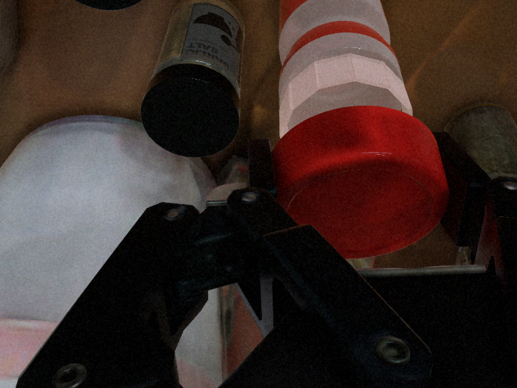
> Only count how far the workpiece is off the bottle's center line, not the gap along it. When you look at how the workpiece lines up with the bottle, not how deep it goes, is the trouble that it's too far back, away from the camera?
No
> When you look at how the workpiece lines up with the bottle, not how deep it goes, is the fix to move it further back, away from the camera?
Yes
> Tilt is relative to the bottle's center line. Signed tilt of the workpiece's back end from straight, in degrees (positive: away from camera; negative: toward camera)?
+6.6°
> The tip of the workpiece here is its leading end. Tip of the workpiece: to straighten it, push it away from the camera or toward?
Away
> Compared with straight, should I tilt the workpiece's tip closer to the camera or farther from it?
Farther from the camera.
